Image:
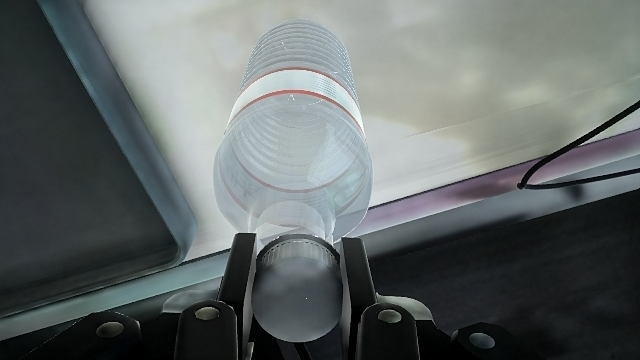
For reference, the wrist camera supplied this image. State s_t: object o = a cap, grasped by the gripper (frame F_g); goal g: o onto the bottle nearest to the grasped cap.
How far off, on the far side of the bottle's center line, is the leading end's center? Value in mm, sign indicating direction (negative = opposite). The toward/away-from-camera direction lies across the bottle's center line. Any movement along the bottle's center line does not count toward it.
2
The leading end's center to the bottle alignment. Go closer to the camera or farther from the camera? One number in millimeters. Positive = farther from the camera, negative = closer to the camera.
-2
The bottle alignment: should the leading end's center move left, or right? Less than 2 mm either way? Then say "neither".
Left
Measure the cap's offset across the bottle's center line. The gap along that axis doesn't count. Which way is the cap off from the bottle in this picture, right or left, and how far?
Right, 3 mm
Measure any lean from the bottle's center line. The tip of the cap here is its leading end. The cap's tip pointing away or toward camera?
away
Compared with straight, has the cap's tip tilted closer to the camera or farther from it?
Farther from the camera.
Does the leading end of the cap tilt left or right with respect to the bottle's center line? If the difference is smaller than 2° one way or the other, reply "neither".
neither
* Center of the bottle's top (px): [289, 254]
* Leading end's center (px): [298, 275]
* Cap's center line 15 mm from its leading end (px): [298, 299]
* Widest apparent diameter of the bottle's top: 73 px
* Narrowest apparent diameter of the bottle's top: 59 px
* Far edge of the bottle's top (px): [288, 283]
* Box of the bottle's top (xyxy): [252, 224, 325, 283]
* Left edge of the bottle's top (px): [252, 253]
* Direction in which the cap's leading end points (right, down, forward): [-0.03, -0.27, 0.96]
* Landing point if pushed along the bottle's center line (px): [299, 261]
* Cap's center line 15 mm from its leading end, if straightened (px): [297, 310]
